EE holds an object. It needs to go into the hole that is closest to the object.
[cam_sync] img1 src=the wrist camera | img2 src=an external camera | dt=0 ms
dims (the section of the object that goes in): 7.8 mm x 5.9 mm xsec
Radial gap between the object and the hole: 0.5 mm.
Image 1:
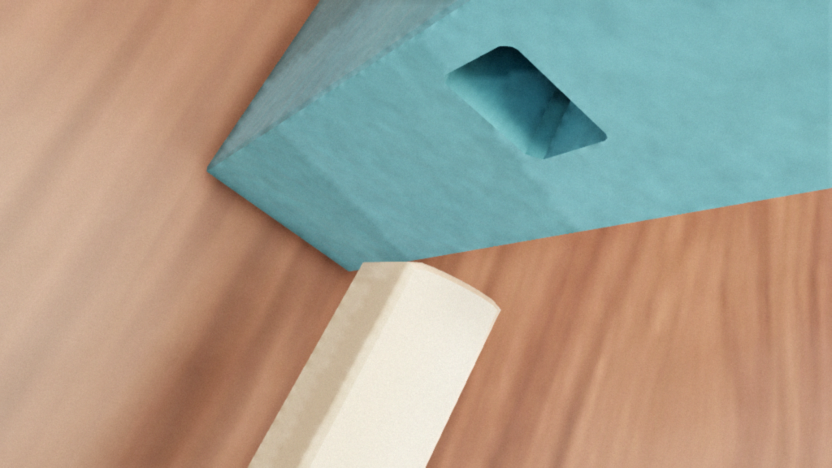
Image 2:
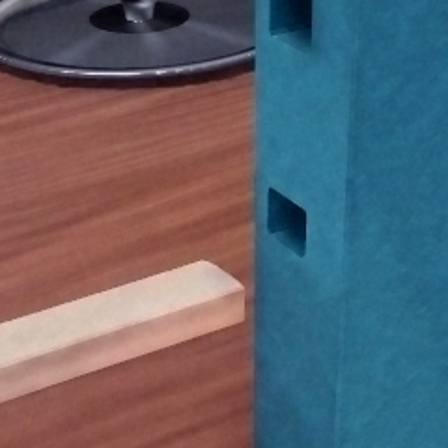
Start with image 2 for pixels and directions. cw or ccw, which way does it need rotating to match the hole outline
ccw
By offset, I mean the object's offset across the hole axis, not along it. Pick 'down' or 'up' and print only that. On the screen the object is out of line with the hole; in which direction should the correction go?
up
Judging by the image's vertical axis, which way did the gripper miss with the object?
Down
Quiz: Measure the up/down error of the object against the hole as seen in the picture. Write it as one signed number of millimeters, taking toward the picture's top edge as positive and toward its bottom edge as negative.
-6.0 mm
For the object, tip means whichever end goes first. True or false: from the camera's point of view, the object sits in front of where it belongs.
False
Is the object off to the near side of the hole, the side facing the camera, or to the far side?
far
